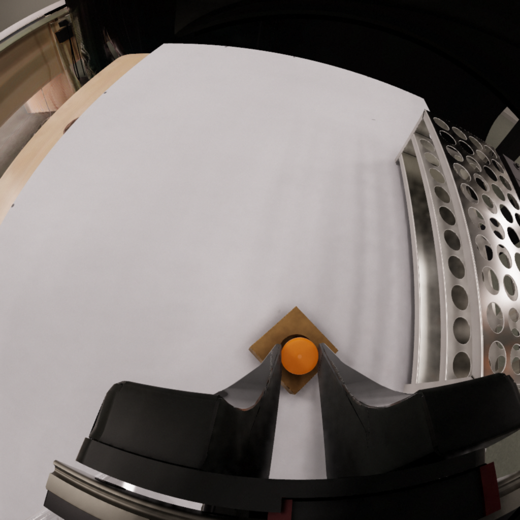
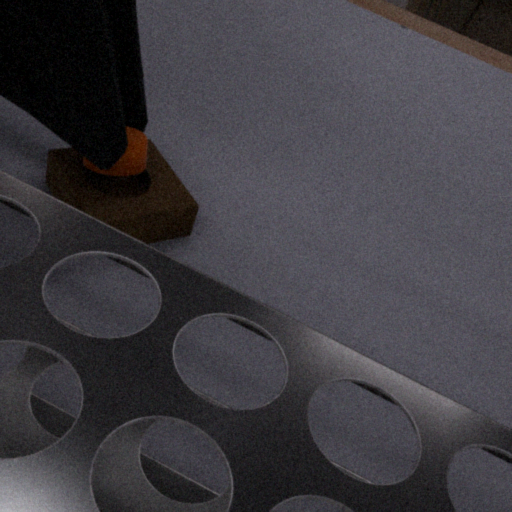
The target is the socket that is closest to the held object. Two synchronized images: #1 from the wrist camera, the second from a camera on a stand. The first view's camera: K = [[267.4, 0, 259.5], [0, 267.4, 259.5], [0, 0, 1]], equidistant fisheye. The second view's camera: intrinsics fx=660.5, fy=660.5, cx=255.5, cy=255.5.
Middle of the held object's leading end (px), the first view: (299, 355)
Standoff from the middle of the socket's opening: 0.45 cm

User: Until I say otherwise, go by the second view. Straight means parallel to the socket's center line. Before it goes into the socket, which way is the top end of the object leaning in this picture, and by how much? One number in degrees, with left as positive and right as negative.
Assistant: 7°

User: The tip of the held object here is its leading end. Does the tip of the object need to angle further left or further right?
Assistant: Further left

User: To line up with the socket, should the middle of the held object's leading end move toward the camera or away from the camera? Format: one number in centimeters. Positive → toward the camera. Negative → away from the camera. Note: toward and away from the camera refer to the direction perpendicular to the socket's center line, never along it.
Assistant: 0.02
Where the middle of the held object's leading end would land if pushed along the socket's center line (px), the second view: (112, 174)

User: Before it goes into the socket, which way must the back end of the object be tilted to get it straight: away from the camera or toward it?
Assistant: The back end must be tilted 15° toward the camera.

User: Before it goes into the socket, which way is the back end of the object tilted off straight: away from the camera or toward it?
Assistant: The back end is tilted 15° away from the camera.
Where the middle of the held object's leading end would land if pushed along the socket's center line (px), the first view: (297, 355)
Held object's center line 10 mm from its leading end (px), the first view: (299, 356)
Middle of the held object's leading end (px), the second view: (114, 164)
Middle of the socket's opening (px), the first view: (297, 352)
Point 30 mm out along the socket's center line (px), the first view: (311, 346)
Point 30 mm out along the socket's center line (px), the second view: (132, 102)
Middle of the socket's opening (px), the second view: (118, 176)
